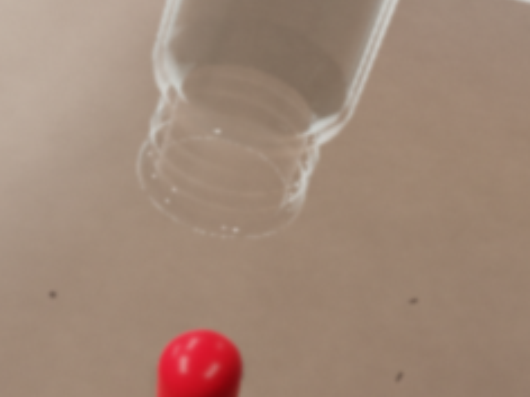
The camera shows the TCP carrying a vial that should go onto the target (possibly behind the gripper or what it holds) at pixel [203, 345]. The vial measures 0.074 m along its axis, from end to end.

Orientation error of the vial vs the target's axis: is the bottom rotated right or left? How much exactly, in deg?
Left, 9°

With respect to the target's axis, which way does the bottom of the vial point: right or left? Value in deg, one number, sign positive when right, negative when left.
-9

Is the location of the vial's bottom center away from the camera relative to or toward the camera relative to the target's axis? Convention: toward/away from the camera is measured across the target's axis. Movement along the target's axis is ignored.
Away

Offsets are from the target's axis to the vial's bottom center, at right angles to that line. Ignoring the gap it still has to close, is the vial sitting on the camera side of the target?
No
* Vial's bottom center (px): (220, 183)
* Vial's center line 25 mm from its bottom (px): (269, 37)
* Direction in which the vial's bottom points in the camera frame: [-0.35, 0.78, 0.52]
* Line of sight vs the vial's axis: 51°
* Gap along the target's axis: 27.6 mm
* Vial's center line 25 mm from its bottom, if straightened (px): (237, 30)
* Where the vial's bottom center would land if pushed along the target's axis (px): (205, 322)
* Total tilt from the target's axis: 9°
